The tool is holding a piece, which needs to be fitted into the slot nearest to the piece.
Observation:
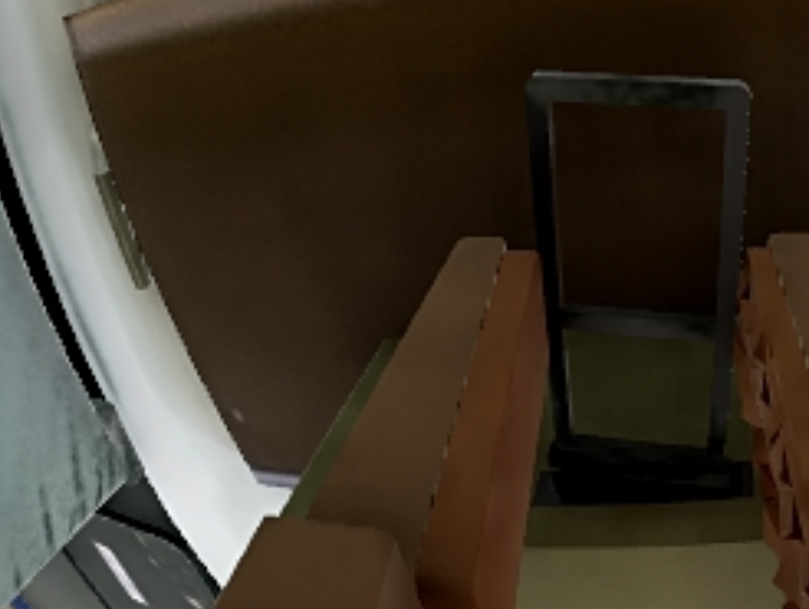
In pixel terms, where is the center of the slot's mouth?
(641, 485)
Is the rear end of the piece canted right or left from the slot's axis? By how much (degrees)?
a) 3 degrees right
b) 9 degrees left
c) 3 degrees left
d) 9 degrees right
d
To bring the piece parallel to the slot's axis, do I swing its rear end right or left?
left
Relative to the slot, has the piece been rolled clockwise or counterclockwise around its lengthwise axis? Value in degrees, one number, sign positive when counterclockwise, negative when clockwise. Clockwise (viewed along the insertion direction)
-4
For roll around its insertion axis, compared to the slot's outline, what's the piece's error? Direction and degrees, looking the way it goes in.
Clockwise 4°
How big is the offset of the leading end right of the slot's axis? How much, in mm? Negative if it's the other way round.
0.1
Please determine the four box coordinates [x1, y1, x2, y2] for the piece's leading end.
[548, 452, 730, 488]
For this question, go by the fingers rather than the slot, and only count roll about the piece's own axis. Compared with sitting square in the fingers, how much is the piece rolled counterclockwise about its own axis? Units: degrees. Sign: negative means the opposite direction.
-10
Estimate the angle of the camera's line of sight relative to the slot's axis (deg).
43 degrees
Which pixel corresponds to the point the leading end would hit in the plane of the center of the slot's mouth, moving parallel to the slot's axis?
(643, 486)
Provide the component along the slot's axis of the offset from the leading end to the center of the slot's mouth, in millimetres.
2.4 mm
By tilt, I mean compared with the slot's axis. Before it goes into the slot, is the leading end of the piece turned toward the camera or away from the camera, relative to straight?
away
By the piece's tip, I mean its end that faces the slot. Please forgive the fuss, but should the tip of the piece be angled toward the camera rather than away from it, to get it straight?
Yes
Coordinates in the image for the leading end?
(639, 471)
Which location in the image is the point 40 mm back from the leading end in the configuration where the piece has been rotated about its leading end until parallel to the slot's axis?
(551, 112)
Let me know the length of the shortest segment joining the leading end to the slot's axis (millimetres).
0.2 mm
